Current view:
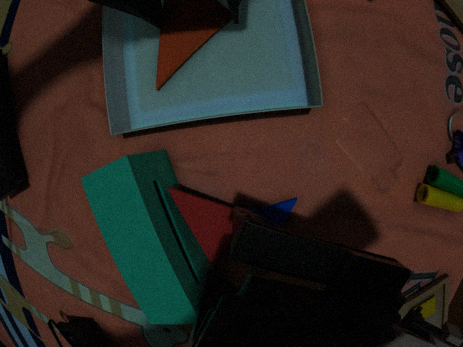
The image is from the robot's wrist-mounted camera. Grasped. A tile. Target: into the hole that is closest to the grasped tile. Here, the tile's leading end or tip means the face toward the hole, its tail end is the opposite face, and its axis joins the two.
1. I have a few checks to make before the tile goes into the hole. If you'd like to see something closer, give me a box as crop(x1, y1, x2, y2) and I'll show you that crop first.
crop(80, 130, 290, 340)
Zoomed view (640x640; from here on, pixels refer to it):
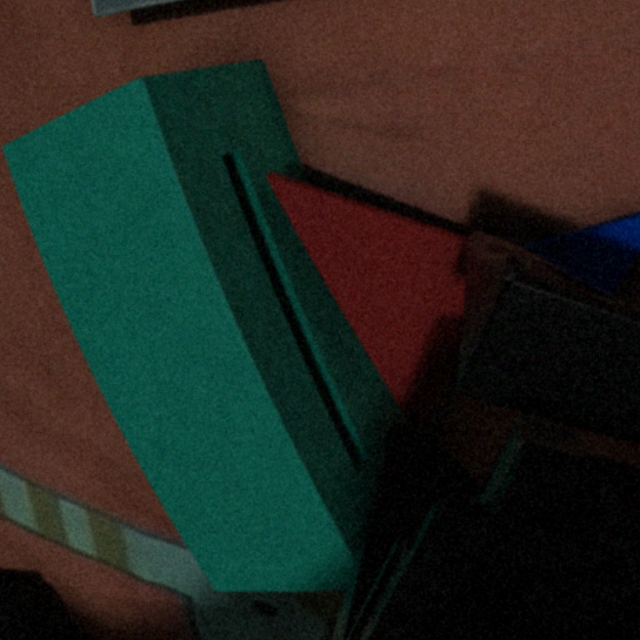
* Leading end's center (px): (347, 316)
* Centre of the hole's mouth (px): (297, 320)
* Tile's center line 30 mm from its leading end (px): (452, 271)
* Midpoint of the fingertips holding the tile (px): (478, 353)
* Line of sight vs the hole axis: 59.7°
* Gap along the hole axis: 8.0 mm
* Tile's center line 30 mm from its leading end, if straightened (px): (454, 289)
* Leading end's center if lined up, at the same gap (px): (324, 314)
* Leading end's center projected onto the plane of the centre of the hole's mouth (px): (320, 322)
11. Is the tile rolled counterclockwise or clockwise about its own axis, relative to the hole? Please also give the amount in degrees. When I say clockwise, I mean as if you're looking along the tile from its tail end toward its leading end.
Counterclockwise, 8.9°
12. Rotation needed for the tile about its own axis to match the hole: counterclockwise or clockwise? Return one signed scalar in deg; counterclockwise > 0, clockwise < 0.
-8.9
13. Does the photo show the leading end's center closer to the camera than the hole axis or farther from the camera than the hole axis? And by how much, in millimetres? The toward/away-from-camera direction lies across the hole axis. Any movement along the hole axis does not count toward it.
Farther, 11.7 mm
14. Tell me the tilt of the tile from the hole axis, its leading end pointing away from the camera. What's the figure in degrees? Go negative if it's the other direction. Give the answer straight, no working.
-9.2
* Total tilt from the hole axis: 12.5°
